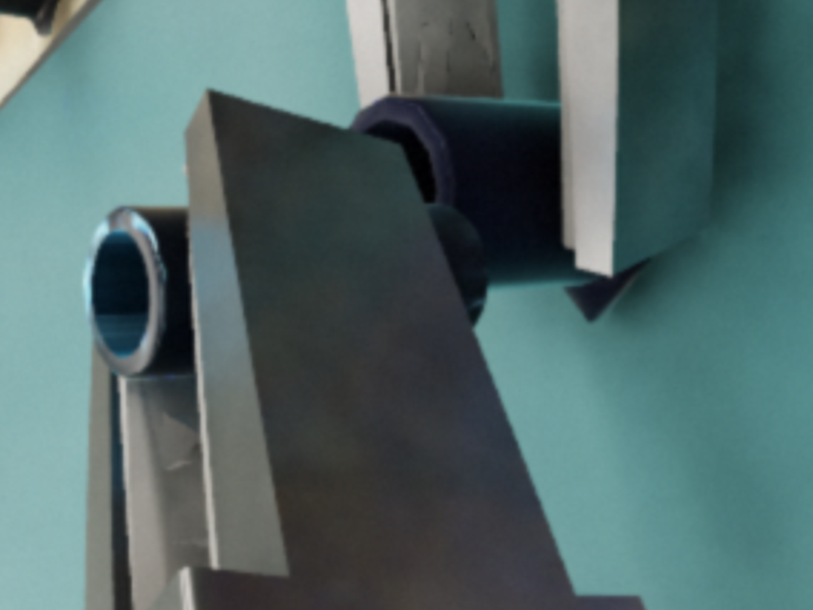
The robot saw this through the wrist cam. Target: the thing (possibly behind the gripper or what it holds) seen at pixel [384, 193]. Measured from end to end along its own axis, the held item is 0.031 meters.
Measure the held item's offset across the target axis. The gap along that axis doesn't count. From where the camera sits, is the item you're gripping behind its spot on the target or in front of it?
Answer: In front
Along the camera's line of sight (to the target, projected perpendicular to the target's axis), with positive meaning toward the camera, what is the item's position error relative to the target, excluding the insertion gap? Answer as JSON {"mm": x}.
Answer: {"mm": 9}
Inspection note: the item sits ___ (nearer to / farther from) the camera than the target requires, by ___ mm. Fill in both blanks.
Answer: Nearer to, 9 mm
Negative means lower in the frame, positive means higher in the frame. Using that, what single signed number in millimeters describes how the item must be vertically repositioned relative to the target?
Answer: +7 mm
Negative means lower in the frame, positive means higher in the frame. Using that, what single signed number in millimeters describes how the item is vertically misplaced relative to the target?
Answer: -7 mm
